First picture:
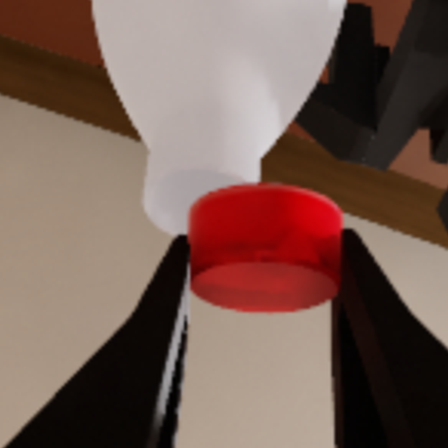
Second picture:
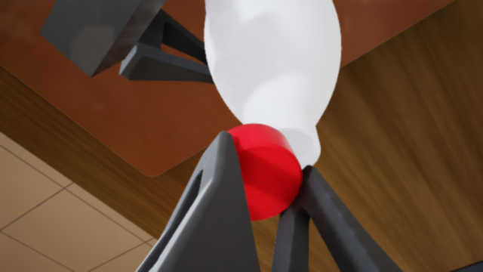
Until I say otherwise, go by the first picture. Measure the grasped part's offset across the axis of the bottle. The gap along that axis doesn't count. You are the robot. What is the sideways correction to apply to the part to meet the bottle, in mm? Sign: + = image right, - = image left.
-13.5 mm

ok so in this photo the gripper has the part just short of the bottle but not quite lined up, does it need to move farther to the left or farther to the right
farther to the left

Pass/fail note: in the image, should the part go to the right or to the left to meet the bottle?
To the left

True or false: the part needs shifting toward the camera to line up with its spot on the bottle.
False

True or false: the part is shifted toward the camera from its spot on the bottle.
True

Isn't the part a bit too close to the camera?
Yes

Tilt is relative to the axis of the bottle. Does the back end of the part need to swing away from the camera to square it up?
No
